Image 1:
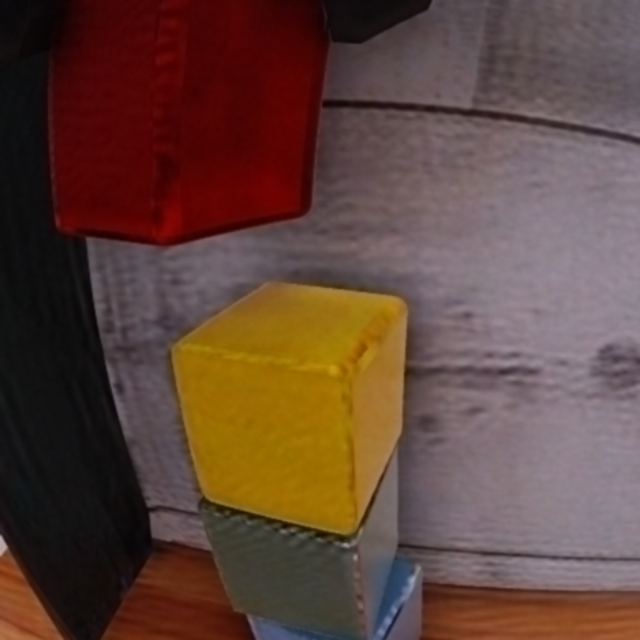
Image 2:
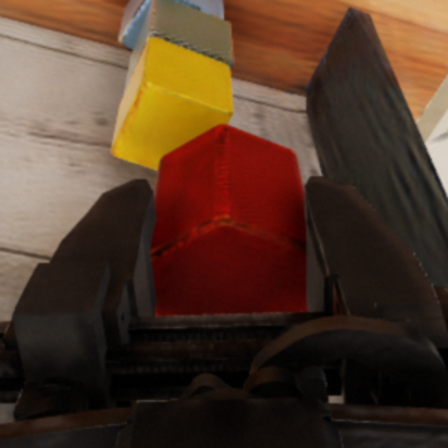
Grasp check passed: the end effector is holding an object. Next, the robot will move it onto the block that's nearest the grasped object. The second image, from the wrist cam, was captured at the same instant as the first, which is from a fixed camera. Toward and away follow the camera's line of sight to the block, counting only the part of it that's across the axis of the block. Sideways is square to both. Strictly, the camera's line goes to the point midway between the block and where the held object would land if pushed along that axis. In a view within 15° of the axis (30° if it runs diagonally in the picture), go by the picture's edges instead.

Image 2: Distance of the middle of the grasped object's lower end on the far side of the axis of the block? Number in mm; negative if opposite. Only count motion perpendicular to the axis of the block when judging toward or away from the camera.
5
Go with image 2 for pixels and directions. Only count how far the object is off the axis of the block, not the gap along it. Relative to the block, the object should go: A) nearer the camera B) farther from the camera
A
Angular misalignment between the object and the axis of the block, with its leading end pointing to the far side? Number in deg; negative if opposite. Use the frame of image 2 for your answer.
6
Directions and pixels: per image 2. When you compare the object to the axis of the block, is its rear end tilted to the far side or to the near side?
Near side
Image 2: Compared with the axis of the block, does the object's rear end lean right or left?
Left
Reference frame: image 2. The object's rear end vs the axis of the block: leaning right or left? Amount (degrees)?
Left, 2°
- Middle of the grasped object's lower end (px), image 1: [190, 201]
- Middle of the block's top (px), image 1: [297, 315]
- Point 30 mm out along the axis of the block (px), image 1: [302, 113]
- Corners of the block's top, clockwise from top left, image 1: [169, 341], [264, 279], [407, 296], [349, 369]
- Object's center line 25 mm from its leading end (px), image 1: [198, 34]
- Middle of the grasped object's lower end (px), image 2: [229, 187]
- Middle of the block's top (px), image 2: [170, 136]
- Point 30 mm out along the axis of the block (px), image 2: [165, 206]
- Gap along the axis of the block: 17 mm
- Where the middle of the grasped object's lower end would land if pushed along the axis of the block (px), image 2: [227, 148]
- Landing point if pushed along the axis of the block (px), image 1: [197, 308]
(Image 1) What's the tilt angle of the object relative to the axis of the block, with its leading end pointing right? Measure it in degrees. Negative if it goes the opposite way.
-1
